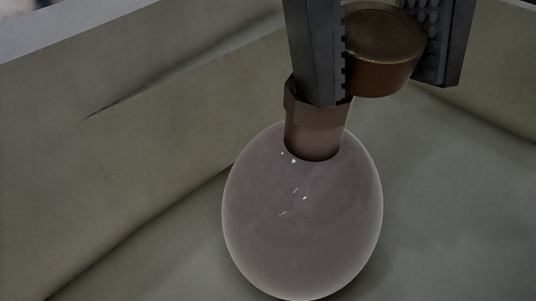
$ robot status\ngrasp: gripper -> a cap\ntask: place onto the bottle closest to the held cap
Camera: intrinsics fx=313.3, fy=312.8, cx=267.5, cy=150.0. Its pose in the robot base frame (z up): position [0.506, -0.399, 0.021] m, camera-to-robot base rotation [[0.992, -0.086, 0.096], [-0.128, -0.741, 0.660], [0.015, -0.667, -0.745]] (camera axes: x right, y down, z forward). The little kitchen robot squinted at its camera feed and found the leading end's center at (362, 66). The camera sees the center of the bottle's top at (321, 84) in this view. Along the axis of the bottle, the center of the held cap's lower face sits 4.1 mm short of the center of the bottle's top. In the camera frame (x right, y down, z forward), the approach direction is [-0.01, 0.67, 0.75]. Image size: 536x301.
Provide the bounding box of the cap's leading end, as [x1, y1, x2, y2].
[318, 38, 408, 99]
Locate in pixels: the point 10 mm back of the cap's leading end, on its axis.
(372, 40)
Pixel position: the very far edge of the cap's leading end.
(368, 39)
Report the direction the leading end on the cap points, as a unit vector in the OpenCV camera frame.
[-0.02, 0.55, 0.83]
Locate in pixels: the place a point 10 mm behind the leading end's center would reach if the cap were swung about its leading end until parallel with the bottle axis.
(370, 38)
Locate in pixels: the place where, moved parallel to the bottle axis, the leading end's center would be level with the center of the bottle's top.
(360, 77)
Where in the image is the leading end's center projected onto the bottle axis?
(323, 73)
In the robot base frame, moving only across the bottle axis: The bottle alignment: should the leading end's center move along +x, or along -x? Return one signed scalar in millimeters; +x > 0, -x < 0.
-14
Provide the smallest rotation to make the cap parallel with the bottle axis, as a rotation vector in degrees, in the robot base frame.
[-8, 1, 0]
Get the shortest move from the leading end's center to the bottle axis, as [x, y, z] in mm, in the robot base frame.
[-14.0, -2.7, 0.0]
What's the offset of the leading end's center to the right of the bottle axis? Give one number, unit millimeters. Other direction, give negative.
12
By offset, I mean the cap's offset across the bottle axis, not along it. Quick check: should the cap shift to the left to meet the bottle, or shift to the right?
It should shift to the left.
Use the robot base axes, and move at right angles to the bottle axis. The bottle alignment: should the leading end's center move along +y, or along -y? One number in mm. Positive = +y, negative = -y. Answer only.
-3
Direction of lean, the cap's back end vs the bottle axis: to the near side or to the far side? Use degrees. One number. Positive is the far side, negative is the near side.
-8
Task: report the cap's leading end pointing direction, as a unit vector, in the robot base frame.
[0.01, 0.14, -0.99]
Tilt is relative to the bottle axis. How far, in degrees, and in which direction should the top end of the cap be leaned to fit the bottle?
3° to the left
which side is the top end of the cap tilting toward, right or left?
right
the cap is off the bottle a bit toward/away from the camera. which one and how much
away, 8 mm
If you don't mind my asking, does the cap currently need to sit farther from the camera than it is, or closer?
closer
